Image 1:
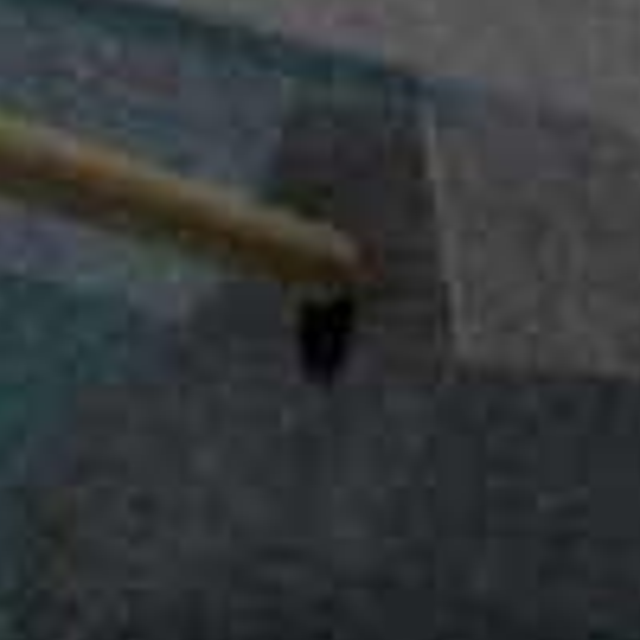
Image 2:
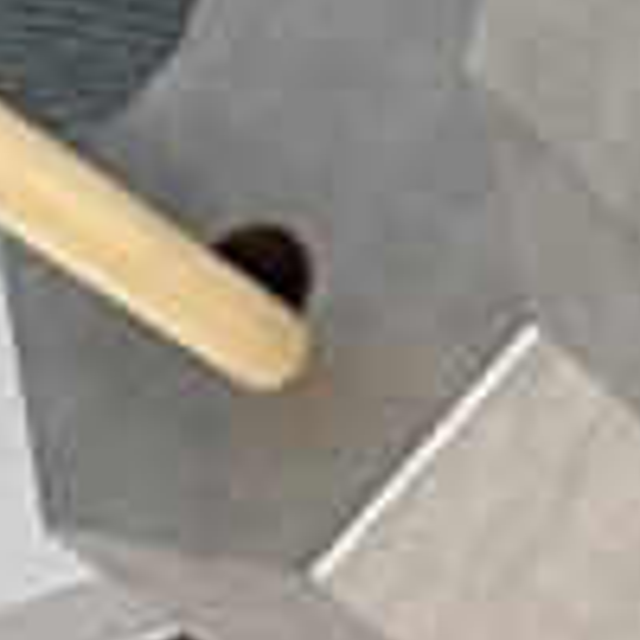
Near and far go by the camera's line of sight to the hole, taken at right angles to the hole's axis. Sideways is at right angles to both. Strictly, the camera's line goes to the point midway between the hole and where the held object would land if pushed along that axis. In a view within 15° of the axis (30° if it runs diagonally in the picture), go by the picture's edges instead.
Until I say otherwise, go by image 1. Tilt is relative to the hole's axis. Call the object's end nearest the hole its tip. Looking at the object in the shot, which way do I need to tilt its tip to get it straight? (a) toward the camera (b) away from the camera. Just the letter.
a
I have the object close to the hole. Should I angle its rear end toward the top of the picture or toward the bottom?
Bottom
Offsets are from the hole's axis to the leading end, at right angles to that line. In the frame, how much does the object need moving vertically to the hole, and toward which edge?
3.7 mm, toward the bottom edge
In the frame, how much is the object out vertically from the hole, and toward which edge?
3.7 mm, toward the top edge
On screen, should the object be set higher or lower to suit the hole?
lower
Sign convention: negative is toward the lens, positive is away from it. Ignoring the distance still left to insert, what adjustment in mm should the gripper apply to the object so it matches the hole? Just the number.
1.9
